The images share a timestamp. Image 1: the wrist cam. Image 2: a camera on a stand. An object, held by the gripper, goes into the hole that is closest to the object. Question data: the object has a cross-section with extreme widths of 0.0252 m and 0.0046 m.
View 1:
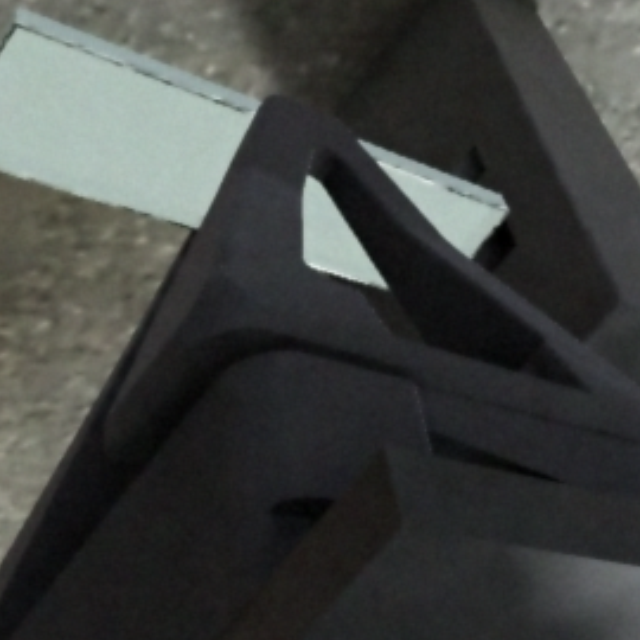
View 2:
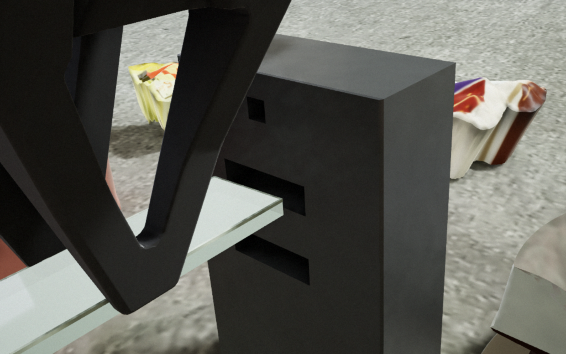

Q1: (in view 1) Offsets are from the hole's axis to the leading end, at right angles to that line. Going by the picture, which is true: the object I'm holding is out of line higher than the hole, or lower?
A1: higher

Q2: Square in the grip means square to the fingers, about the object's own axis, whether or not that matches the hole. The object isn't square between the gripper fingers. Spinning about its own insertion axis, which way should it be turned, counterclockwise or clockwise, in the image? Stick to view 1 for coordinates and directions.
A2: clockwise

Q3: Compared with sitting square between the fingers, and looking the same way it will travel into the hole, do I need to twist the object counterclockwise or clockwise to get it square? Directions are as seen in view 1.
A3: clockwise

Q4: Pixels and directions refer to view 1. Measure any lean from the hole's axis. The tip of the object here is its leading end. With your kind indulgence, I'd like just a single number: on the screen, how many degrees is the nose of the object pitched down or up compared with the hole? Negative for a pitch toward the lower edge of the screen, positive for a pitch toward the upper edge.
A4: +3°

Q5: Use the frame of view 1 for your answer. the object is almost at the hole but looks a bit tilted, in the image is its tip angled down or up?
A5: its tip is angled up.

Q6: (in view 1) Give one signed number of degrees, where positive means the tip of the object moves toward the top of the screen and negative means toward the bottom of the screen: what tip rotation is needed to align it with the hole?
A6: -3
